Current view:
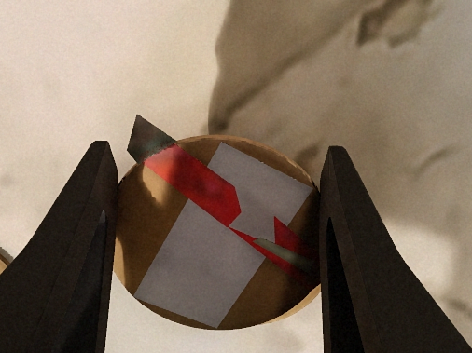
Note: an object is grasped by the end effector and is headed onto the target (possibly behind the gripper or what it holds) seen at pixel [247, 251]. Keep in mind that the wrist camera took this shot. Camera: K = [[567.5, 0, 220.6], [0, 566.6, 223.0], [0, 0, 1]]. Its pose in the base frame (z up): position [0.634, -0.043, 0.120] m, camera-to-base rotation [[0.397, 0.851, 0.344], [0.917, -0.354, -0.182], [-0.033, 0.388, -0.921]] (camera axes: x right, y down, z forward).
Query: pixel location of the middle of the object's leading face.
(217, 240)
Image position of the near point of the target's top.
(251, 166)
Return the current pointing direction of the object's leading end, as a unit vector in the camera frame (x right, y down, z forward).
[0.03, -0.51, 0.86]
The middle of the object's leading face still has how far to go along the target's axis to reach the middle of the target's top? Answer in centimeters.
3.5 cm
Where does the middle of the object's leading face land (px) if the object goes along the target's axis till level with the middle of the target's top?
(221, 193)
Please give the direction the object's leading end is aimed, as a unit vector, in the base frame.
[-0.13, 0.05, -0.99]
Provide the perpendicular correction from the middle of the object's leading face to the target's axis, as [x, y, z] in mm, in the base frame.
[21.3, -0.2, 0.0]
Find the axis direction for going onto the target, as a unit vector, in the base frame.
[0.00, 0.00, -1.00]
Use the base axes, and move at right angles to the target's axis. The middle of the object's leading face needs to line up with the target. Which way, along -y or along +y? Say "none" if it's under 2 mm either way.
none
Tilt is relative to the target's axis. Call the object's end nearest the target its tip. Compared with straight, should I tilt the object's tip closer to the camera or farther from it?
Farther from the camera.
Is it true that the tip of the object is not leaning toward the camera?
No
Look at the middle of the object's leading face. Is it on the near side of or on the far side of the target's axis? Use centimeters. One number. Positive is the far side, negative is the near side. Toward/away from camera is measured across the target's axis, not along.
-1.9
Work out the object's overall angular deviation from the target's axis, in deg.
8
